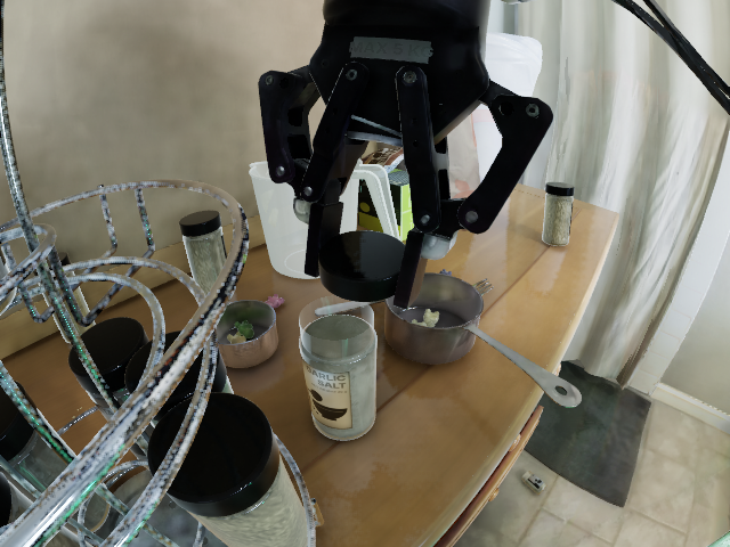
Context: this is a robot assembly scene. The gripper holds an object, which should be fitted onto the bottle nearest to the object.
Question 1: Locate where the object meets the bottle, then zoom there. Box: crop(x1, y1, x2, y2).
crop(260, 230, 480, 450)
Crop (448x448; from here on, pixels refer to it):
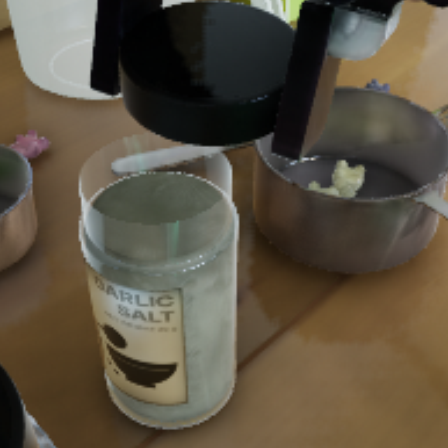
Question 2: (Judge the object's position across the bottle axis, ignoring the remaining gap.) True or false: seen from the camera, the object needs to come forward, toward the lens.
True
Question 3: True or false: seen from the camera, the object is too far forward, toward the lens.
False
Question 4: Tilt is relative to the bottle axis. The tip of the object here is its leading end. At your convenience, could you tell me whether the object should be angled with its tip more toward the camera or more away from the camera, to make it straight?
Toward
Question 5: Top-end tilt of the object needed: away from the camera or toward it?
The top end needs tilting 8° away from the camera.
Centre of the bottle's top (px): [158, 212]
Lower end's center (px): [211, 86]
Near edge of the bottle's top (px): [157, 260]
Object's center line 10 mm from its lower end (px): [212, 53]
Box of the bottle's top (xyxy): [89, 171, 227, 260]
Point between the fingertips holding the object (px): [204, 116]
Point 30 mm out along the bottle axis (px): [151, 118]
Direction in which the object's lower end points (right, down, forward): [-0.01, 0.80, 0.60]
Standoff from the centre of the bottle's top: 36.0 mm
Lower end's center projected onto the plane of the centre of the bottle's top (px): [213, 200]
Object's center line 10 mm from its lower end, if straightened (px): [211, 50]
